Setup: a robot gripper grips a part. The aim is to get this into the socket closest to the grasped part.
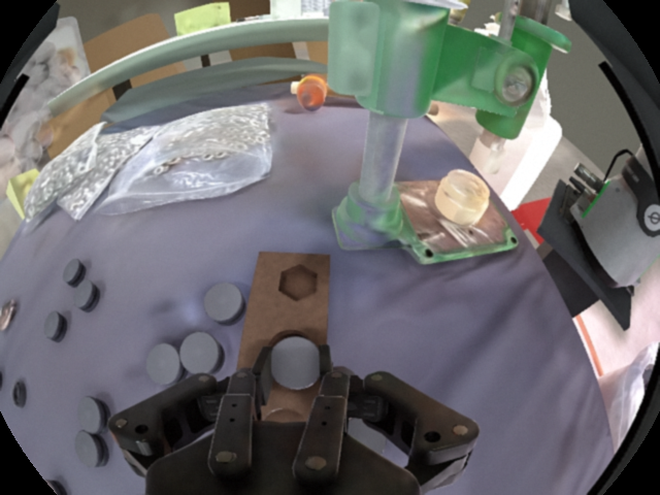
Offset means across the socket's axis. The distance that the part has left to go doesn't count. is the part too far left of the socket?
no

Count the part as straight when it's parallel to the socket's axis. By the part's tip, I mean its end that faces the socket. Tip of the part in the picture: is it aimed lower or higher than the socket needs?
higher

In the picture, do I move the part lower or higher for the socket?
Move it higher in the picture.
